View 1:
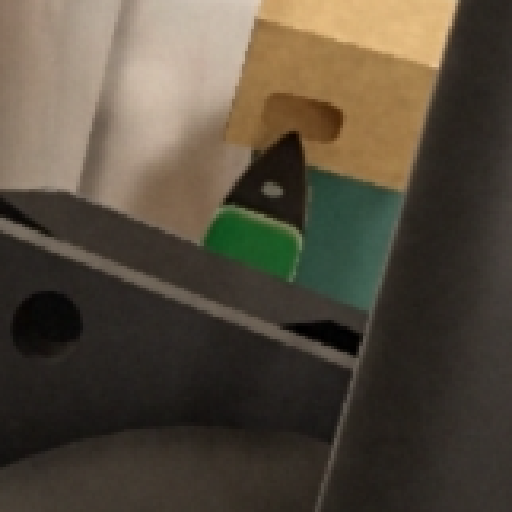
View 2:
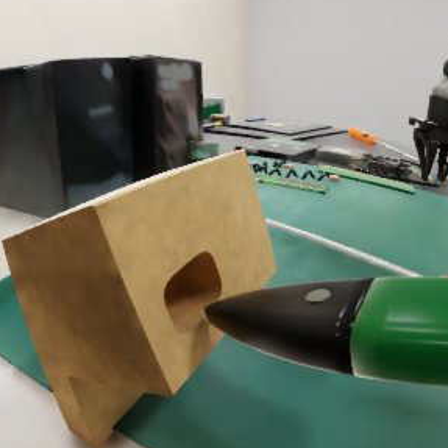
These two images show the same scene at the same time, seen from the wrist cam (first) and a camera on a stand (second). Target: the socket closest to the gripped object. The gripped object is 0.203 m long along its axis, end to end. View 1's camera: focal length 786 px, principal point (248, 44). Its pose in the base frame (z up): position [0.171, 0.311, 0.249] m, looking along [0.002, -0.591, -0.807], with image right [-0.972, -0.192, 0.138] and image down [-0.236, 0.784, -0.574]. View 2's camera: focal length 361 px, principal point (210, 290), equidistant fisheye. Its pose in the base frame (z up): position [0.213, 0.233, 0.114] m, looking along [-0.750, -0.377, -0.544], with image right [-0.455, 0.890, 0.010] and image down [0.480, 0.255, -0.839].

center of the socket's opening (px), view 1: (302, 118)
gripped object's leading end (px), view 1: (294, 135)
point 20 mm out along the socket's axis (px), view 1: (295, 166)
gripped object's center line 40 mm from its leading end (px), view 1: (255, 238)
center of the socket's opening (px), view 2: (196, 290)
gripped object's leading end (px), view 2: (206, 313)
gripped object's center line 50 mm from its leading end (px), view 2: (435, 327)
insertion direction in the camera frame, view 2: [-0.82, 0.05, 0.56]
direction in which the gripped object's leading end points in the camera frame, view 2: [-0.76, -0.02, 0.65]
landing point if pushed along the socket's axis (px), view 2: (202, 313)
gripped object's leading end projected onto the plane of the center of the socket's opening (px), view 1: (295, 133)
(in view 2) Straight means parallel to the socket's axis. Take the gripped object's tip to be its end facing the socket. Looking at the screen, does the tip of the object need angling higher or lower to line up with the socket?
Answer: Lower
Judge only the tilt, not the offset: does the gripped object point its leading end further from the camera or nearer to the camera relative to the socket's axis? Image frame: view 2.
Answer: further
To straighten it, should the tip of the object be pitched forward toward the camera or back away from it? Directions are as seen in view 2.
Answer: The tip should be pitched forward toward the camera.
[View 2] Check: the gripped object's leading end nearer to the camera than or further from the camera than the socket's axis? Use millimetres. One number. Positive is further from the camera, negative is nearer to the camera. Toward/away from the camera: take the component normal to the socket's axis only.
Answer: 2.0
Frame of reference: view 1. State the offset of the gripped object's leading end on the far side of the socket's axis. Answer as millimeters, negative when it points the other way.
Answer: 5.4
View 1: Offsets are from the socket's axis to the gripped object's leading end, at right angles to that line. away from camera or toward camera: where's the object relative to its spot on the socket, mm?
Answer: away from camera, 5.4 mm
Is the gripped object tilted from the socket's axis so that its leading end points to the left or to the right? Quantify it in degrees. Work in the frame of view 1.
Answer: right, 7°
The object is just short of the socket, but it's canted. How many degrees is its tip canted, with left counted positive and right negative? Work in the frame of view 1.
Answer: -7°
